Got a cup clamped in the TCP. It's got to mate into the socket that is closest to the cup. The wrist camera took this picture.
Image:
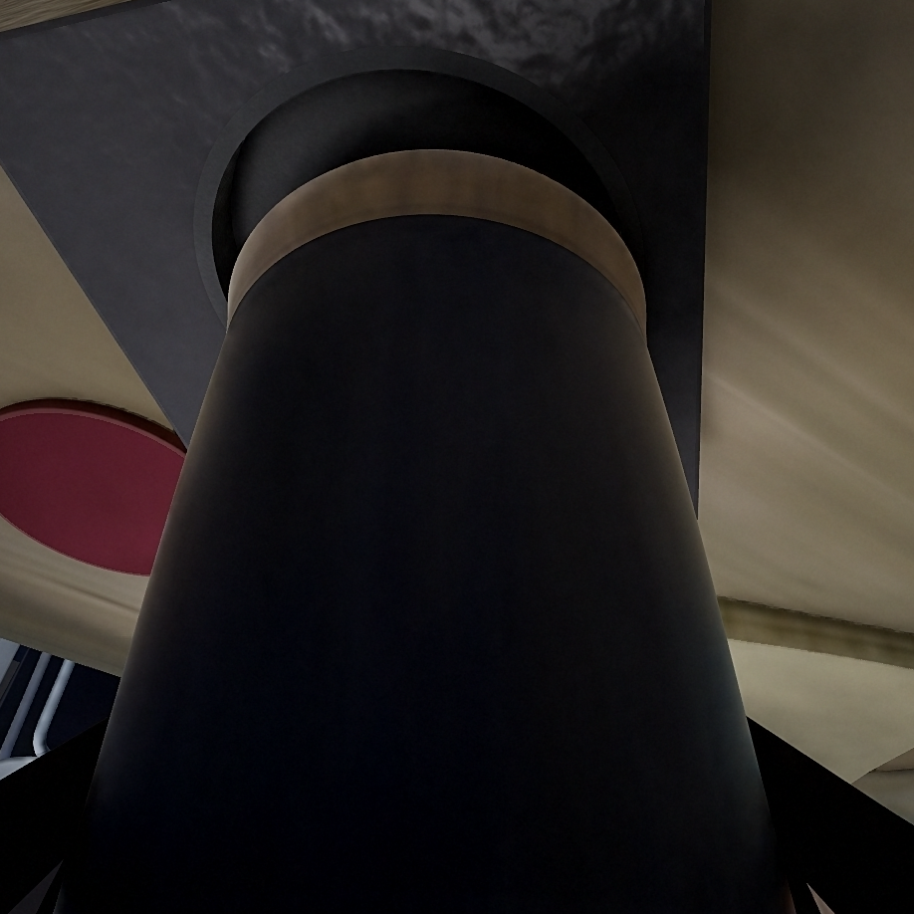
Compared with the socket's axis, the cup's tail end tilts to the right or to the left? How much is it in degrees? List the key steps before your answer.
Leading end at (437, 331)
50 mm back along its center line: (432, 547)
If it were straight, that would be at (405, 533)
The difference has a component of 29.4 px to the right
At about 6.4 px/mm, that's 29.4 / 6.4 = 4.6 mm
Its tail end leans asin(4.6 / 50) = 5° that way, so its leading end points to the left
Answer: right, 5°

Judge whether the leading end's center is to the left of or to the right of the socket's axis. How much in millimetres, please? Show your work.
Leading end at (437, 331), socket at (415, 285)
Gap along the axis ≈ 6.6 mm
Pushed straight in, it lands at (440, 311)
Its miss has a component of 29.0 px to the right
Scale that way ≈ 4.88 px/mm
Offset = 29.0 / 4.88 = 5.9 mm
Answer: right, 5.9 mm

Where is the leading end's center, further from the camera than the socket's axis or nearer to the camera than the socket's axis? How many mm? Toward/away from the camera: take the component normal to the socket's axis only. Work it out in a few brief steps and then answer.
Leading end at (437, 331), socket at (415, 285)
Gap along the axis ≈ 6.6 mm
Pushed straight in, it lands at (440, 311)
Its miss has a component of 21.6 px further from the camera
Scale that way ≈ 3.97 px/mm
Offset = 21.6 / 3.97 = 5.4 mm
Answer: further, 5.4 mm

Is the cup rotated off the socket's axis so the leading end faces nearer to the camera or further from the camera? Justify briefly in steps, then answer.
If it were straight, the cup would be seen about 39° from end-on
It's seen about 43° from end-on
Its tail end leans 43 - 39 = 4° further from the camera, so its leading end points nearer to the camera
Answer: nearer

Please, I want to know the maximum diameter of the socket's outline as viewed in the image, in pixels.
418 px

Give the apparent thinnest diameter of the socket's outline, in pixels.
353 px

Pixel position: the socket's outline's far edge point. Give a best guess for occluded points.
(392, 426)

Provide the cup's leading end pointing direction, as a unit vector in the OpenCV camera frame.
[0.02, -0.76, 0.65]

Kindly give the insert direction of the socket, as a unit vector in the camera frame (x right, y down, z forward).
[0.10, -0.70, 0.70]
